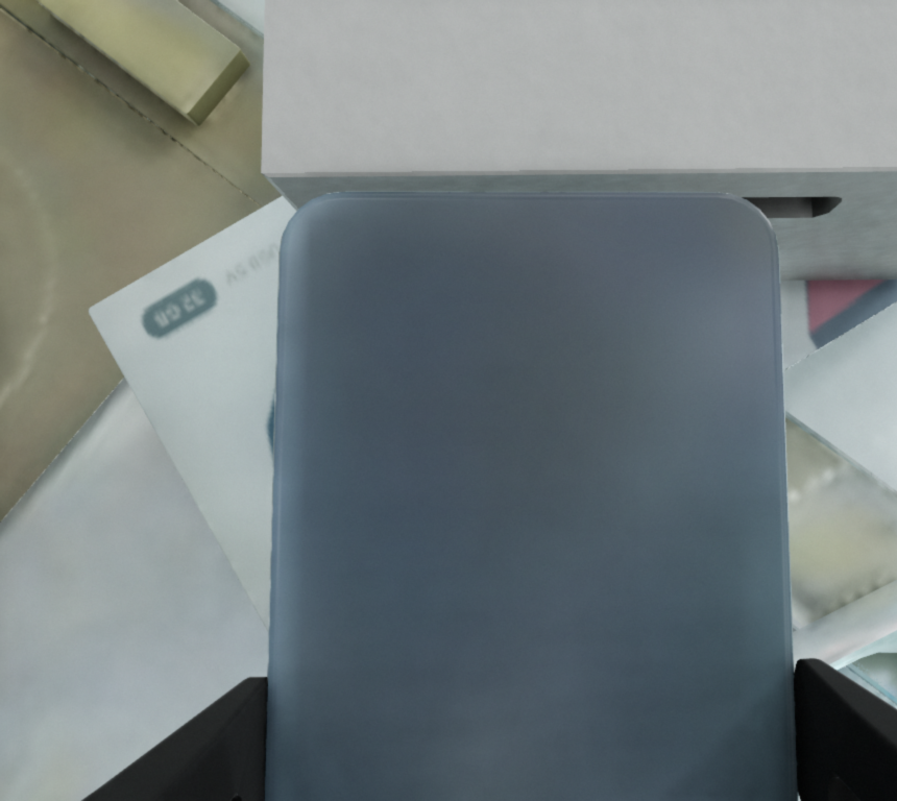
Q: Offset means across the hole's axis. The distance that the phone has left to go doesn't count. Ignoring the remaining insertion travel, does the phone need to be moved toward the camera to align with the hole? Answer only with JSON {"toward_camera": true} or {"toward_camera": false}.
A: {"toward_camera": false}

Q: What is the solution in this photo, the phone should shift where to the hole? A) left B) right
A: B

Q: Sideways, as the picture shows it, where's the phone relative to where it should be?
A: Too far left

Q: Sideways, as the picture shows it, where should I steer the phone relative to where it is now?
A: Further right
